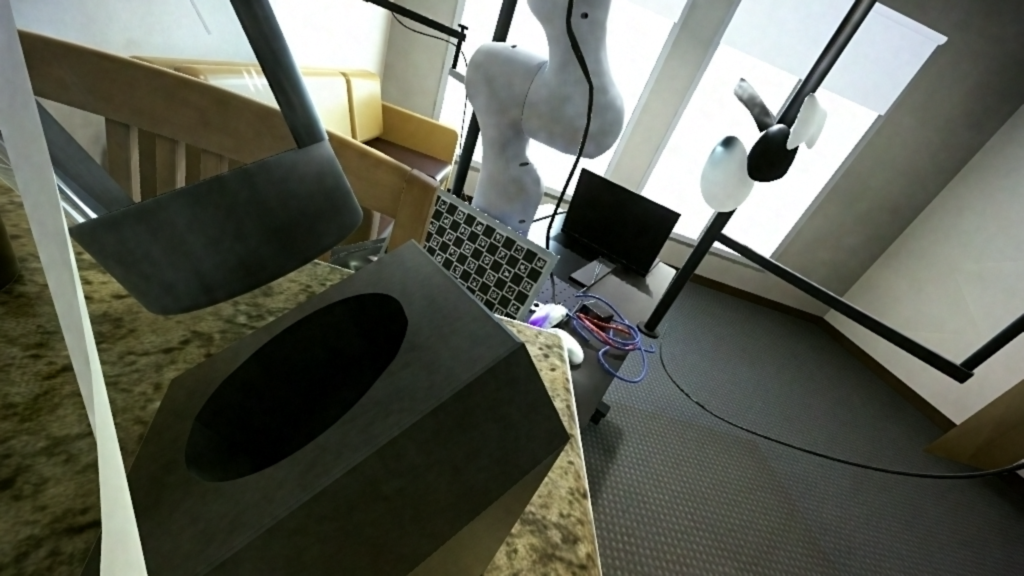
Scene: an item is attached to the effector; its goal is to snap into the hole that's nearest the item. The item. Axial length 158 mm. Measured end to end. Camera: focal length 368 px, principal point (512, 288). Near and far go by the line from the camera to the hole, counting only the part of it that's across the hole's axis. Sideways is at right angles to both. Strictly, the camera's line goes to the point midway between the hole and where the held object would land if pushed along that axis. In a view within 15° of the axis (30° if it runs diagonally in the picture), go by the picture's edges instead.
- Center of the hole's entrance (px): (302, 366)
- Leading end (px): (269, 257)
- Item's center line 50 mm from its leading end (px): (167, 111)
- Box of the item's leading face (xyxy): [155, 214, 364, 319]
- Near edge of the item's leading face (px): (293, 273)
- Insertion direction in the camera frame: [0.35, 0.76, 0.55]
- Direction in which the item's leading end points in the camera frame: [0.28, 0.83, 0.49]
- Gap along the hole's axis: 30 mm
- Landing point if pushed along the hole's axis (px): (321, 316)
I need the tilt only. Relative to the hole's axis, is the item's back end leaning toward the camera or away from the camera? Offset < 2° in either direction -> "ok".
ok
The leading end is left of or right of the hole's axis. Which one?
Right
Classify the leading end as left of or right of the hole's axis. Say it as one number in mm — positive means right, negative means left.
16
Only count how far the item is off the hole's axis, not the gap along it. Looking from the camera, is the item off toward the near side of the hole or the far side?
Far side
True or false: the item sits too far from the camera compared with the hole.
True
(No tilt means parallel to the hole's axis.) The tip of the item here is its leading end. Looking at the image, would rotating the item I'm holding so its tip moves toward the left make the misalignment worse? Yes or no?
Yes
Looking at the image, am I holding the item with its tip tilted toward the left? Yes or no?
Yes
